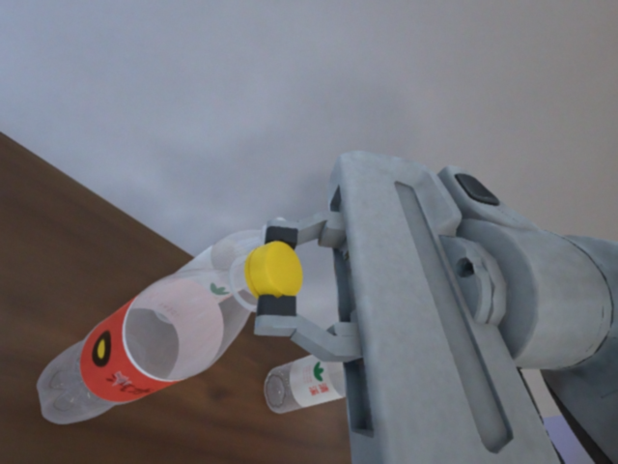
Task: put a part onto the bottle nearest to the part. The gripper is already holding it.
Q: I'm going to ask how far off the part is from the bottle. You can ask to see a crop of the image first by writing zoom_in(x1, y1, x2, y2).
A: zoom_in(180, 230, 300, 350)
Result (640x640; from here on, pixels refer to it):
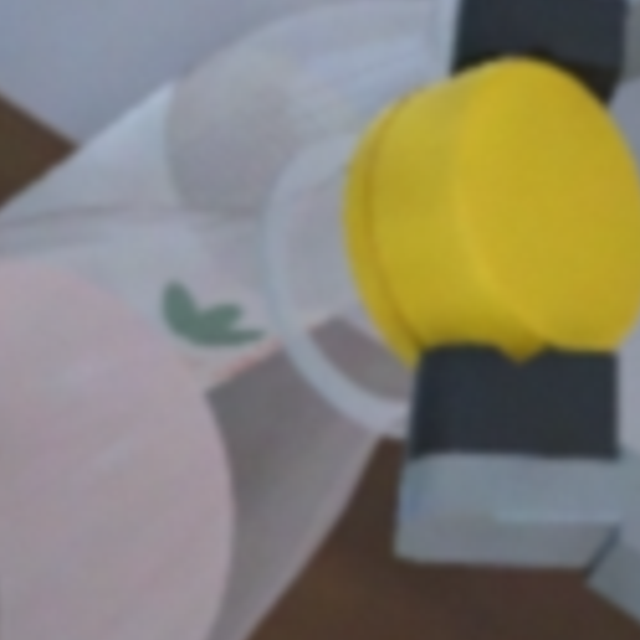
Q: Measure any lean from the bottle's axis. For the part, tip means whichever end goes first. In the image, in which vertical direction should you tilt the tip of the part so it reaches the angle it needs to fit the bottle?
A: Down
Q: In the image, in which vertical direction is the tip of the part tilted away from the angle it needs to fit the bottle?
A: Up
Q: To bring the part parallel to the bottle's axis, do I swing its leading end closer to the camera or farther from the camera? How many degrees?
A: closer, 5°
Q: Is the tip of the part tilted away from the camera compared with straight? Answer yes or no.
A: yes
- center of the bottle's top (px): (399, 274)
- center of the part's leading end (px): (459, 239)
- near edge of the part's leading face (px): (357, 296)
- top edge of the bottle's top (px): (323, 135)
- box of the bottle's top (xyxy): [270, 132, 507, 430]
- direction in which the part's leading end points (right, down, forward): [-0.82, 0.35, 0.46]
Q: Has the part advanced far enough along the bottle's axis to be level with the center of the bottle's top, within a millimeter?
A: no
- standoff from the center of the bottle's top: 8.8 mm
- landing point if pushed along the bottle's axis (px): (399, 274)
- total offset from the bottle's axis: 0.1 mm
